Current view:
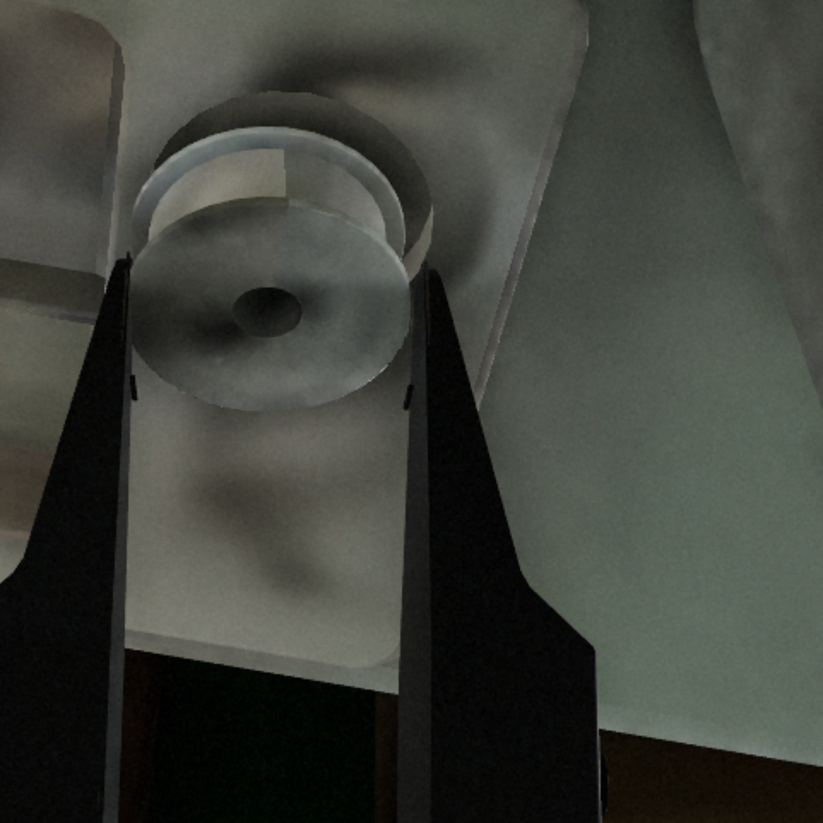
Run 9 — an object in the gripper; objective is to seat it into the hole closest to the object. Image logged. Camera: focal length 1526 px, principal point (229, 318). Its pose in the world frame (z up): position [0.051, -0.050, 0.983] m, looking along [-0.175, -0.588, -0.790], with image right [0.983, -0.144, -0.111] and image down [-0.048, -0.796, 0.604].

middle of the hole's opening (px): (287, 219)
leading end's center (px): (267, 235)
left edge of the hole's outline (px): (143, 197)
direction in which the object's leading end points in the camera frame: [0.02, -0.69, 0.72]
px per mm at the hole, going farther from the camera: 8.7
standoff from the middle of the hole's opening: 3.6 mm
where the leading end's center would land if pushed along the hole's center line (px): (270, 214)
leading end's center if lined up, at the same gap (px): (284, 240)
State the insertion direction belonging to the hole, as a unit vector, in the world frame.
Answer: [0.00, 0.00, -1.00]
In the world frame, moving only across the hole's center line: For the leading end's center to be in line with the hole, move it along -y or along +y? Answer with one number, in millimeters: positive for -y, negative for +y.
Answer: +0.7
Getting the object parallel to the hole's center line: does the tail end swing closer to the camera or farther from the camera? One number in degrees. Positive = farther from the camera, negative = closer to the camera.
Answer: -6
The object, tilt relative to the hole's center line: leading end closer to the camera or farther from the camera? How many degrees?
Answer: closer, 6 degrees
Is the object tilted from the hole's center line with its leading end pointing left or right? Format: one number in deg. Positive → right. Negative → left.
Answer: -6
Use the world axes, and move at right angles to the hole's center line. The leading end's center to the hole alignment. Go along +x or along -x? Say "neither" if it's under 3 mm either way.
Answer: neither
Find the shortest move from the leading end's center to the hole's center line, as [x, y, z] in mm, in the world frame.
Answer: [1.5, -0.7, 0.0]
